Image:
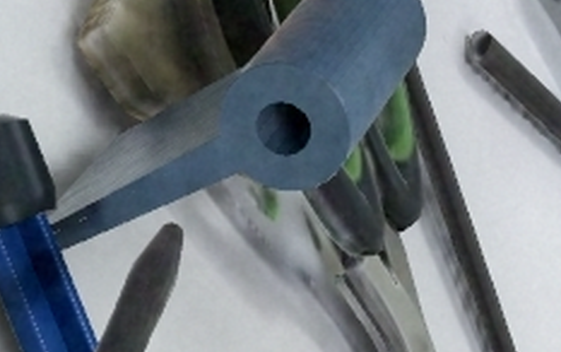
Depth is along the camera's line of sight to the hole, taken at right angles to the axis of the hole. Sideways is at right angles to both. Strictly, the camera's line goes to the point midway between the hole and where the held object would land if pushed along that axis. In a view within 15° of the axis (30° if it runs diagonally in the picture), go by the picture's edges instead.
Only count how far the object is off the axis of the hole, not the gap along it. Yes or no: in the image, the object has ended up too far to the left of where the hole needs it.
Yes
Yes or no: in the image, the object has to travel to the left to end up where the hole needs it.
No
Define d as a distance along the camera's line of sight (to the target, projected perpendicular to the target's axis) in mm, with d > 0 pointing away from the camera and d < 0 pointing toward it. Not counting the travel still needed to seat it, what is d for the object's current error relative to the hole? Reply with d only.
11.4
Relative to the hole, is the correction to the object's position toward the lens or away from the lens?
Toward the lens
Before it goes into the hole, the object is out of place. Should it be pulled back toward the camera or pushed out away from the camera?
Pulled back
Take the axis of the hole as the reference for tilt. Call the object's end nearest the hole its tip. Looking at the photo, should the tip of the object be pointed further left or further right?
It should be pointed further right.
